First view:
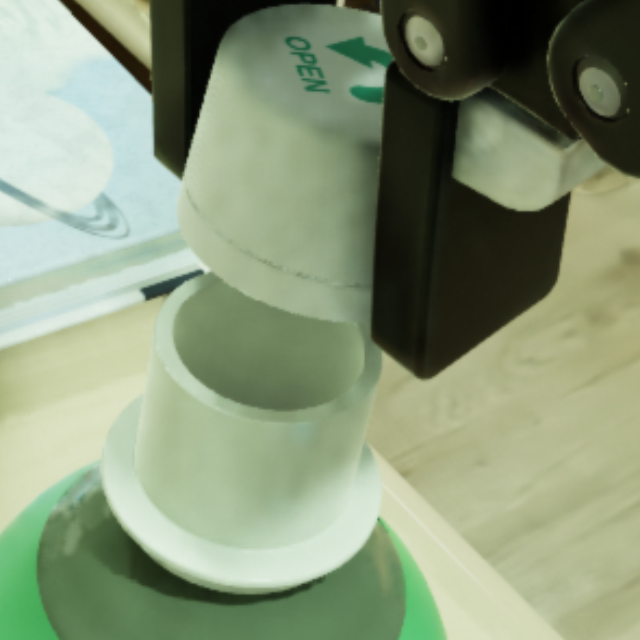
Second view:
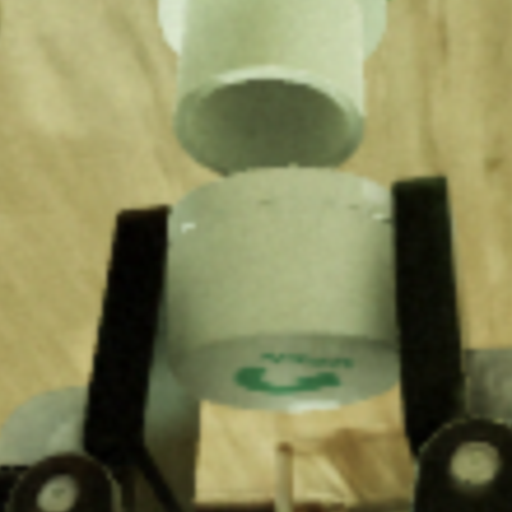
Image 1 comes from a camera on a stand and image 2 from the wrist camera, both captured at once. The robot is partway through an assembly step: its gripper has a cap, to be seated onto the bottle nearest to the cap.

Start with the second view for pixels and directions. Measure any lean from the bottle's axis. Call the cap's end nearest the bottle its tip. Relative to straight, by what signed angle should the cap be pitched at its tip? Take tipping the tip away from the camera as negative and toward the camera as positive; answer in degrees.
-6°

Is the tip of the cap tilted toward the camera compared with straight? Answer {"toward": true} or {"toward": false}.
{"toward": true}

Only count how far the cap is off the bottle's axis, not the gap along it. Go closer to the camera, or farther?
Closer.

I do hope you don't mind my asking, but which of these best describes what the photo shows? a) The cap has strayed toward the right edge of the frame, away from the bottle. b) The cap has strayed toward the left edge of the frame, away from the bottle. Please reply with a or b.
a

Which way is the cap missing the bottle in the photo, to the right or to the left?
It's missing it to the right.

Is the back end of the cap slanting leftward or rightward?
It slants rightward.
